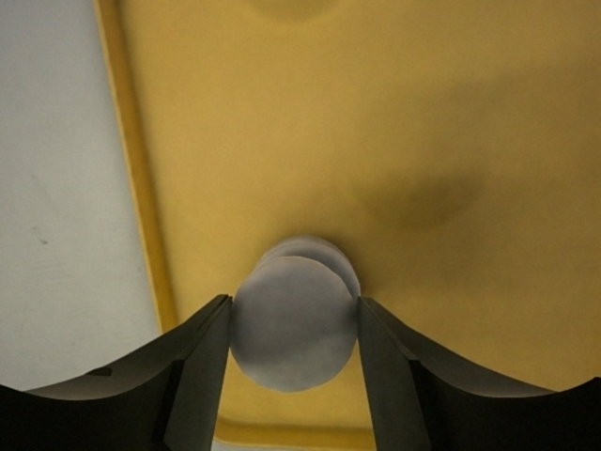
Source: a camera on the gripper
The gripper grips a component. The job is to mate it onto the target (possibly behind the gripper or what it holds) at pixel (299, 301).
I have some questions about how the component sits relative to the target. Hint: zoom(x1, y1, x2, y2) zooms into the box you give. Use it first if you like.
zoom(130, 191, 390, 451)
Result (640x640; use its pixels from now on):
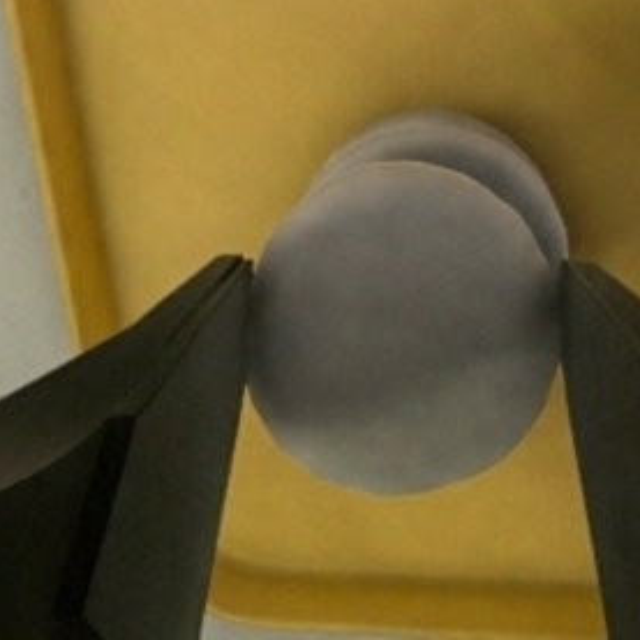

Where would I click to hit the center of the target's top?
(418,272)

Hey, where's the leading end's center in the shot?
(400,321)

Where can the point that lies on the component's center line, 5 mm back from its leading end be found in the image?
(402,330)

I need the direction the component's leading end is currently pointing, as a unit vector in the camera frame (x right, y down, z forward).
[-0.06, -0.03, 1.00]

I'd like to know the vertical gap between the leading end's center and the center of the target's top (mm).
20.0

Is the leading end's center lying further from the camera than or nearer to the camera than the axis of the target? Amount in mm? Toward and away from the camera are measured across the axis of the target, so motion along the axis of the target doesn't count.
0.4 mm nearer

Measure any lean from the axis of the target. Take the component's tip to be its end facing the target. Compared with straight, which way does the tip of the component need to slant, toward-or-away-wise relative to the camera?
Toward the camera
